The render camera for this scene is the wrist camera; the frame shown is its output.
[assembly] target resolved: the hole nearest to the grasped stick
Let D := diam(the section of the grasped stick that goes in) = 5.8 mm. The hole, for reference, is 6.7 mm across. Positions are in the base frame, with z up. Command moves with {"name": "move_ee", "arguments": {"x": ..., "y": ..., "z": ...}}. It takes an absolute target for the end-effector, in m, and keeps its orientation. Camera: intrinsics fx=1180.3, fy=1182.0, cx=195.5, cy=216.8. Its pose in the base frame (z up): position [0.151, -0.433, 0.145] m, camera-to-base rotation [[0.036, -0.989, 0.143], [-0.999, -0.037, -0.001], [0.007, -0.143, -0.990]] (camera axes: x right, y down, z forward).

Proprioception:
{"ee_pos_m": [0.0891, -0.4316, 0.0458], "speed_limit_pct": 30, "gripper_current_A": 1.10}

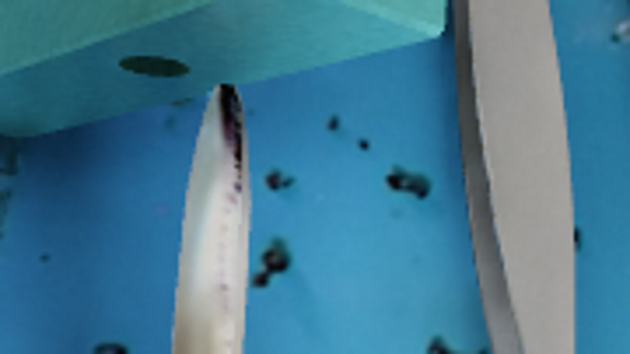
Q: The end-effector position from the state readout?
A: [0.0891, -0.4316, 0.0458]
